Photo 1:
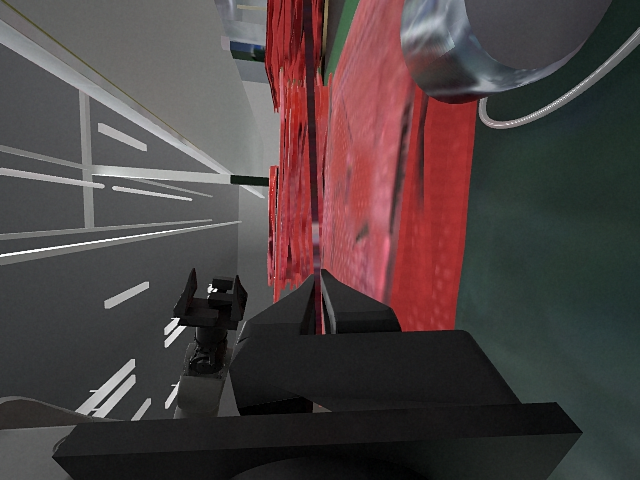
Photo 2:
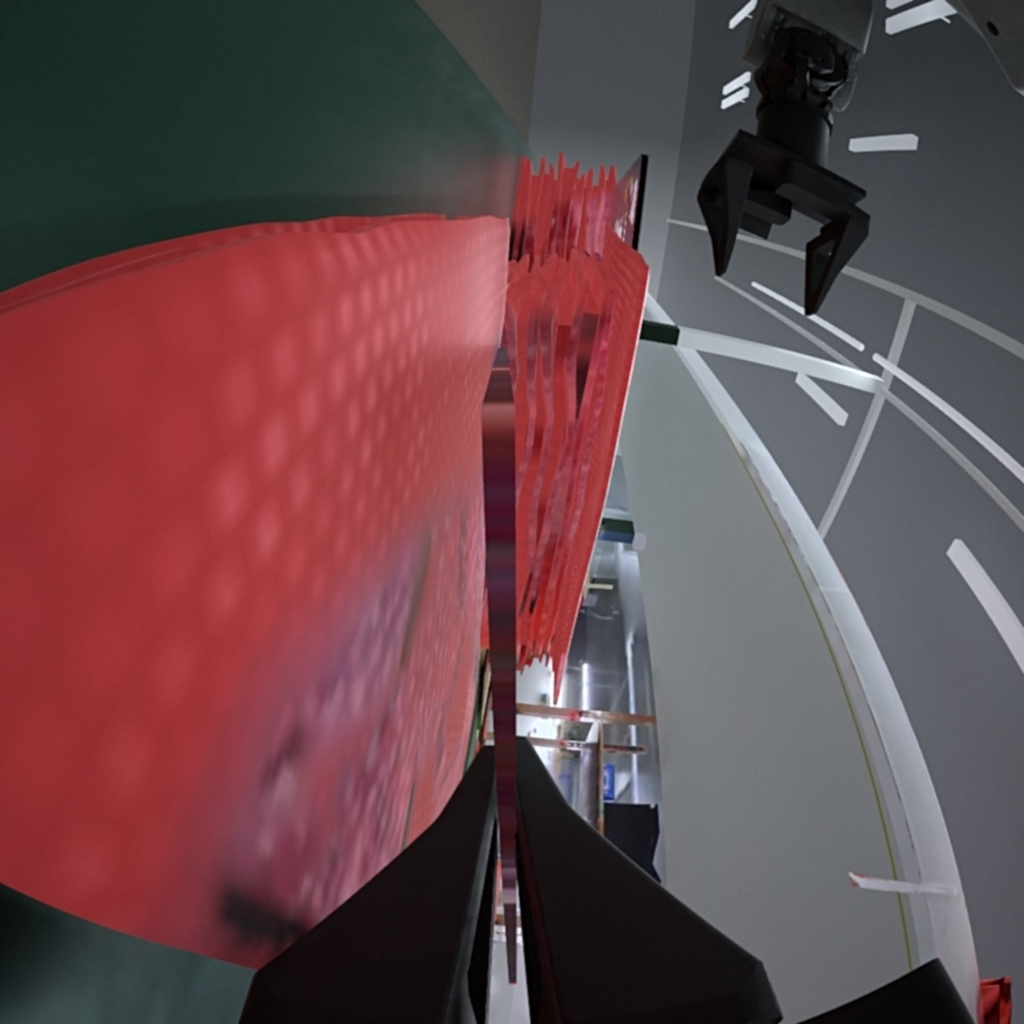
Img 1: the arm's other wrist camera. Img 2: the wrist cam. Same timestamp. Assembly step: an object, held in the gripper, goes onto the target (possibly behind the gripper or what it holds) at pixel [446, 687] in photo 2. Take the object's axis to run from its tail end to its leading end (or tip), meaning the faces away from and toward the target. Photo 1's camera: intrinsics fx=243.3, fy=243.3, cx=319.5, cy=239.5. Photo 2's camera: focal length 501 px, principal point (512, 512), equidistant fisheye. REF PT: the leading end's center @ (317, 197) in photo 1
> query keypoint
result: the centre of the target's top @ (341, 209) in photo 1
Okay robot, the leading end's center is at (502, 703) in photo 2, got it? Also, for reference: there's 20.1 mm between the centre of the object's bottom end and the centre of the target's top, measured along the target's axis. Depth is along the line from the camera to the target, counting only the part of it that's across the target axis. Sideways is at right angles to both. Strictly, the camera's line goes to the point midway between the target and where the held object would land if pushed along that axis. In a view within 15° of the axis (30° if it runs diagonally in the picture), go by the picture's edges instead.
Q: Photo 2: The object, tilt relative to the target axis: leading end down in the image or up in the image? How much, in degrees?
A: 8° down
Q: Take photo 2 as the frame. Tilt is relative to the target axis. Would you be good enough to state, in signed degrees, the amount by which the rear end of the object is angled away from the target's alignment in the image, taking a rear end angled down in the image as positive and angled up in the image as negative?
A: -8°
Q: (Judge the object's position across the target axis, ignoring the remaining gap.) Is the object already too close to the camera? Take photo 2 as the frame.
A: No
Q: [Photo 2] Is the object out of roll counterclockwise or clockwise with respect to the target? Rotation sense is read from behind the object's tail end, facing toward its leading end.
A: clockwise
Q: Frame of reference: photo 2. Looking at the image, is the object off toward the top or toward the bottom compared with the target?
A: It's off toward the bottom of the image.
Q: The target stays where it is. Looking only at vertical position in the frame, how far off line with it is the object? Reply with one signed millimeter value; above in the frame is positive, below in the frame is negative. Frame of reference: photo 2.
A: -2.9 mm
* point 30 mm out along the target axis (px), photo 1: (305, 207)
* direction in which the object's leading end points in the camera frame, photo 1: [1.00, -0.03, 0.01]
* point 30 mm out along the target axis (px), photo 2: (531, 699)
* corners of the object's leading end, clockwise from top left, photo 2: (497, 328), (505, 744), (509, 987), (481, 422)
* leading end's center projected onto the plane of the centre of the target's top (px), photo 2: (448, 695)
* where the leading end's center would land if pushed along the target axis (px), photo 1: (341, 199)
